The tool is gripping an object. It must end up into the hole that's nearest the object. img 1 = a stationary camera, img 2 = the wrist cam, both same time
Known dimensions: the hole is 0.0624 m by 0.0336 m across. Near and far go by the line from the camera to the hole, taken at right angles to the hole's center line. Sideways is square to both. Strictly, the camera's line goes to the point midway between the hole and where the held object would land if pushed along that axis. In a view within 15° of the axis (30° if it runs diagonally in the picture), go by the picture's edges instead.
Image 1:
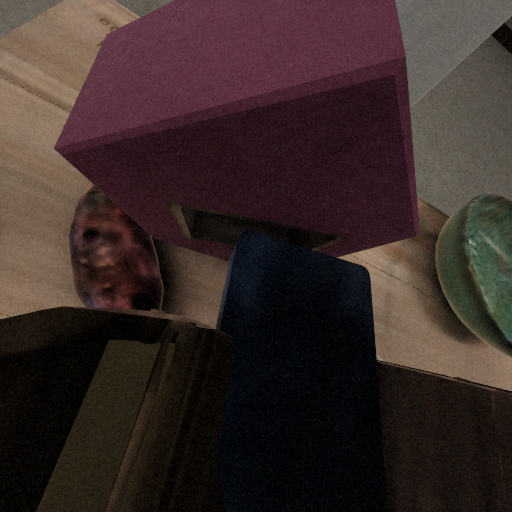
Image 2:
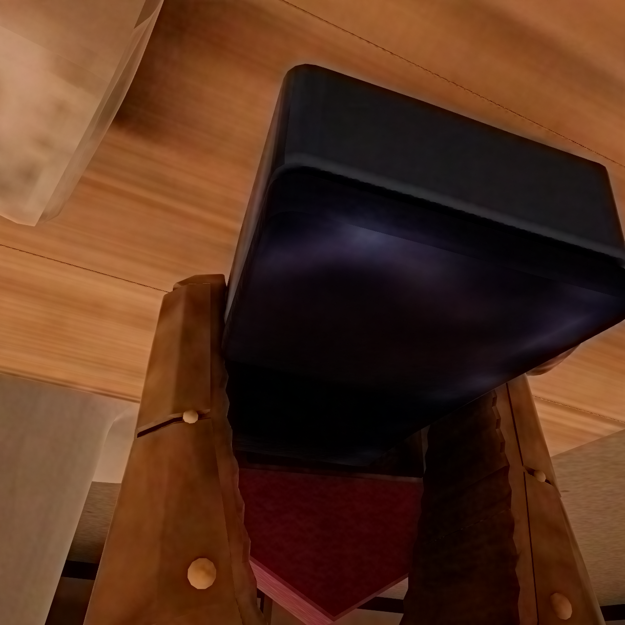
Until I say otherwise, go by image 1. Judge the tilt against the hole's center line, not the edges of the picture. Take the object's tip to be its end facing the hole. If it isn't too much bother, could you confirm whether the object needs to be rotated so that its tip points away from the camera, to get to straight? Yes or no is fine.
No

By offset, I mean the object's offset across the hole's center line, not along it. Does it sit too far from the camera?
Yes.

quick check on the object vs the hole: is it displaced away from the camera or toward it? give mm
away from the camera, 5.4 mm

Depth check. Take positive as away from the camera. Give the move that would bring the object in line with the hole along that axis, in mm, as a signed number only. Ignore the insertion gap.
-5.4

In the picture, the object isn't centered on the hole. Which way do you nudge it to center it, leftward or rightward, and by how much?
Leftward, 18.2 mm

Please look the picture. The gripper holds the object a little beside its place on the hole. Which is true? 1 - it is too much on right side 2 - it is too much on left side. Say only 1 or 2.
1

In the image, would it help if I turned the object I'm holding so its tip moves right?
No
